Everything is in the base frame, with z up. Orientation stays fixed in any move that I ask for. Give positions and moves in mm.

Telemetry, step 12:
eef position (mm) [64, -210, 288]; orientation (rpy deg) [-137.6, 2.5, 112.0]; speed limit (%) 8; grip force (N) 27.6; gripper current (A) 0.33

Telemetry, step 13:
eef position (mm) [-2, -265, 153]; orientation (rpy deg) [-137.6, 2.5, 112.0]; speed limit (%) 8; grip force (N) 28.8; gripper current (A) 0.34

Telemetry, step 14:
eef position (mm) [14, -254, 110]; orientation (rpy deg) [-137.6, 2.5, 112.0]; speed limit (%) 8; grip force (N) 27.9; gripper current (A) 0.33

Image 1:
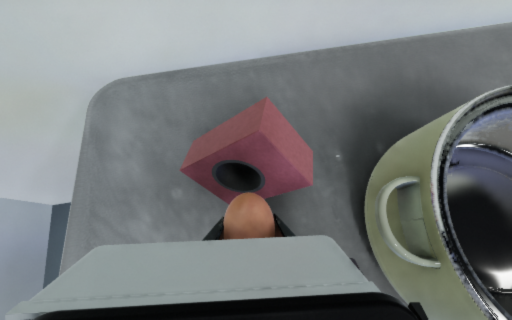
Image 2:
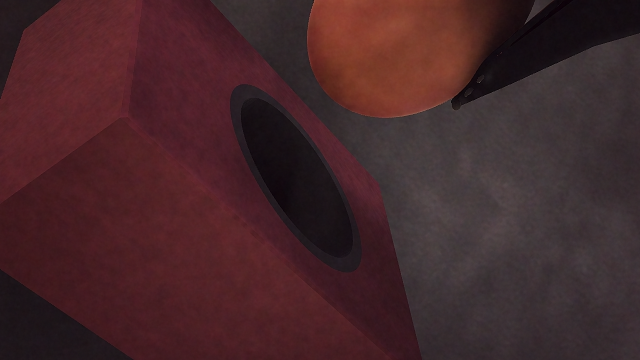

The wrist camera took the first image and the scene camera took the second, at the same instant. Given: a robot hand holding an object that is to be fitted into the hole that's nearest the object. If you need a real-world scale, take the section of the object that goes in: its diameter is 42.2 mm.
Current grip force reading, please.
27.9 N
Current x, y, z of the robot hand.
[14, -254, 110]
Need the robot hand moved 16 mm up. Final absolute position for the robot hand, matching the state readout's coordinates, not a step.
[14, -254, 126]
